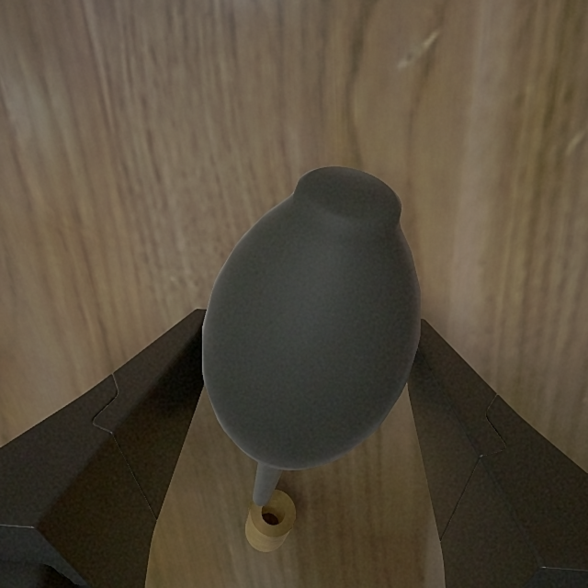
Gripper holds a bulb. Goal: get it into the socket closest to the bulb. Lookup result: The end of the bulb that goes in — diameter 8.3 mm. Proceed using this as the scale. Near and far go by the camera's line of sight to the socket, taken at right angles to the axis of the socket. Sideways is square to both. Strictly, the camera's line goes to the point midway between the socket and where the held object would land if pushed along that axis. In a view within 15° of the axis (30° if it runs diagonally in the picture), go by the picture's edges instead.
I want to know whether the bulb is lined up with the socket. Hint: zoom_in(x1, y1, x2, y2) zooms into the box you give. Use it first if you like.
zoom_in(220, 460, 330, 570)
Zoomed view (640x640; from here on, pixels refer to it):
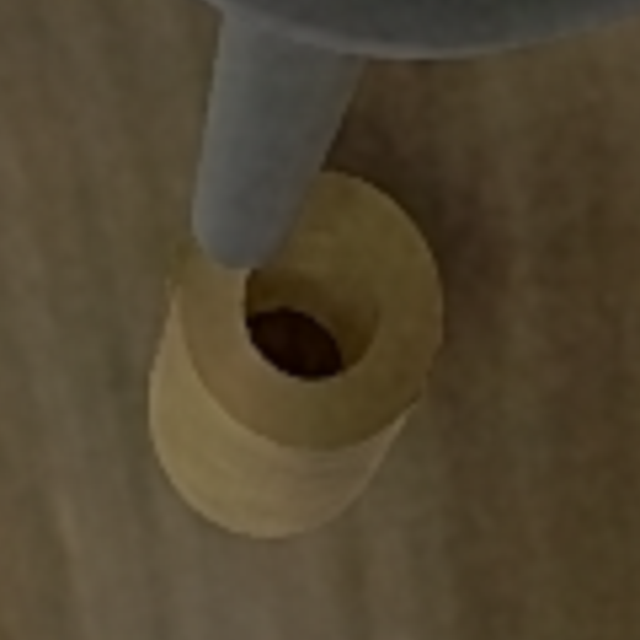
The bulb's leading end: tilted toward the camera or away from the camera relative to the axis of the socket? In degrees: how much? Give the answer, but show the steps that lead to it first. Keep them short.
Leading end at (240, 226)
20 mm back along its center line: (282, 75)
If it were straight, that would be at (275, 123)
The difference has a component of 48.4 px away from the camera
At about 16.79 px/mm, that's 48.4 / 16.79 = 2.9 mm
Its rear end leans asin(2.9 / 20) = 8° that way, so its leading end points toward the camera
So: toward, 8°
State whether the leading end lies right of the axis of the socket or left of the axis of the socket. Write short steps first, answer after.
Leading end at (240, 226), socket at (312, 304)
Gap along the axis ≈ 11.7 mm
Pushed straight in, it lands at (222, 279)
Its miss has a component of 92.7 px left
Scale that way ≈ 14.78 px/mm
Offset = 92.7 / 14.78 = 6.3 mm
So: left
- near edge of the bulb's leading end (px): (221, 273)
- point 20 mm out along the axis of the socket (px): (351, 213)
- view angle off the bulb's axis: 26°
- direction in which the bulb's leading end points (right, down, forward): [-0.17, 0.73, 0.66]
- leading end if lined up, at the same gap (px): (334, 253)
